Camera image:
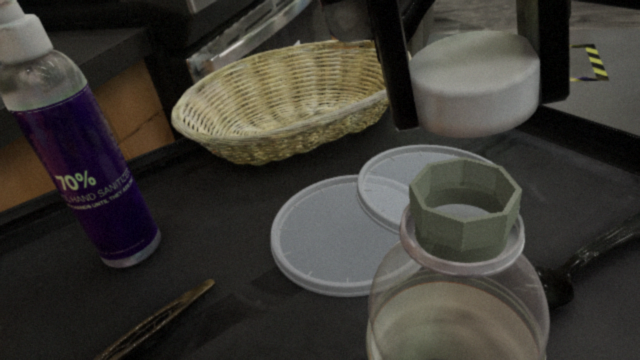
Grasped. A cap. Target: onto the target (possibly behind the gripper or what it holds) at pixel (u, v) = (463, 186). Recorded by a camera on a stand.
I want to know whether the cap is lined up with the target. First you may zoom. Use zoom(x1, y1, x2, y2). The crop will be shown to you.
zoom(320, 60, 570, 310)
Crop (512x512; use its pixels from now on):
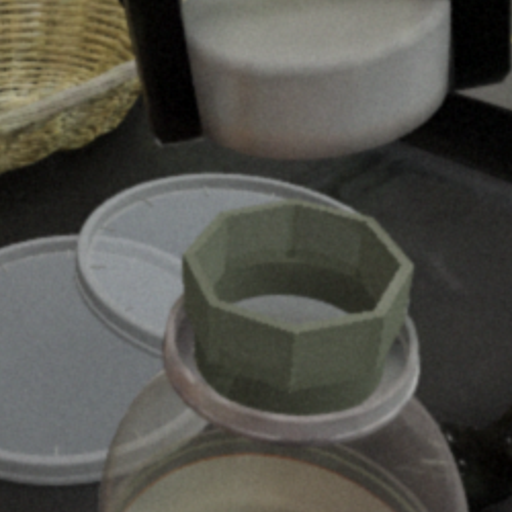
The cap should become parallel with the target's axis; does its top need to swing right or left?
right
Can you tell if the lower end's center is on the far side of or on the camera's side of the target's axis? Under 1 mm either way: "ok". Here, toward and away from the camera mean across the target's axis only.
far side
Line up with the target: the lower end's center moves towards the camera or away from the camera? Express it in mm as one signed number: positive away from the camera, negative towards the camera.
-19.8
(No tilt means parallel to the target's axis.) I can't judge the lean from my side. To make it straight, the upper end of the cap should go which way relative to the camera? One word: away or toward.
away
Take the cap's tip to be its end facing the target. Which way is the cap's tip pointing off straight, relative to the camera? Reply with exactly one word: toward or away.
away
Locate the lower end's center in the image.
(311, 86)
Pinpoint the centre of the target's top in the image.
(294, 258)
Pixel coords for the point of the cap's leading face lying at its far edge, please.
(314, 23)
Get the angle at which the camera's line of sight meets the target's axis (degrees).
52°
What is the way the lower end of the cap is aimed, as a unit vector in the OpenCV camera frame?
[0.26, 0.73, 0.63]
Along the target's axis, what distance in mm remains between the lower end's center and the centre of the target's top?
15.2 mm
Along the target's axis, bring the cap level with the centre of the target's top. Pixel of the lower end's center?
(304, 178)
